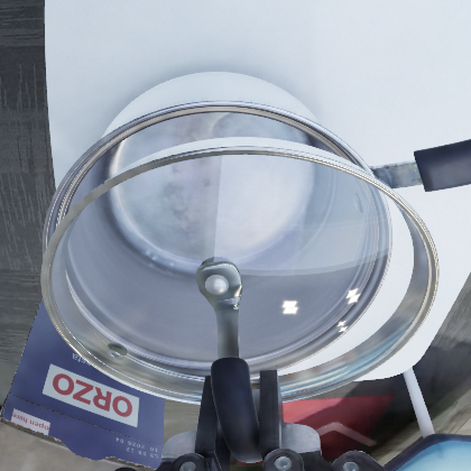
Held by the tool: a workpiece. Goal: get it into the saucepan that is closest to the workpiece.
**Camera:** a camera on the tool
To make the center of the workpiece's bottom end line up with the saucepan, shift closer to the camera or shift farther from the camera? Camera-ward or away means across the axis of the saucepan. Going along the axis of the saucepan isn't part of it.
farther
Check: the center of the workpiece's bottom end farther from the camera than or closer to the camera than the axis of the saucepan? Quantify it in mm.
closer, 7 mm
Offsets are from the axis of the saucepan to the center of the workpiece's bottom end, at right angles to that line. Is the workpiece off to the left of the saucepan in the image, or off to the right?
It's off to the right.
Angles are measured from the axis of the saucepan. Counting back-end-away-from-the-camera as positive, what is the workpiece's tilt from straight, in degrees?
7.3 degrees
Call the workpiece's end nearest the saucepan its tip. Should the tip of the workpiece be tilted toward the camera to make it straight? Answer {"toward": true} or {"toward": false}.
{"toward": false}
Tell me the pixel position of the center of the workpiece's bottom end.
(240, 296)
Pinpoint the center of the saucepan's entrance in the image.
(219, 276)
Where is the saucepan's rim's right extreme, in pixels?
(386, 262)
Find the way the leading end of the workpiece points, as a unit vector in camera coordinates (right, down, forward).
[-0.04, -0.71, 0.71]
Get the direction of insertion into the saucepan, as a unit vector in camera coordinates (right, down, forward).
[-0.09, -0.61, 0.79]
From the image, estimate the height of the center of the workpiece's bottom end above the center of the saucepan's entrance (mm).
23 mm
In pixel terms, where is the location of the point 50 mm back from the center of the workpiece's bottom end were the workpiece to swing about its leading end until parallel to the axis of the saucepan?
(251, 391)
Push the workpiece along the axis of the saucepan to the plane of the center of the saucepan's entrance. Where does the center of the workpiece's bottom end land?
(237, 263)
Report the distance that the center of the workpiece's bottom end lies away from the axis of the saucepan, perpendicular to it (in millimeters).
12 mm
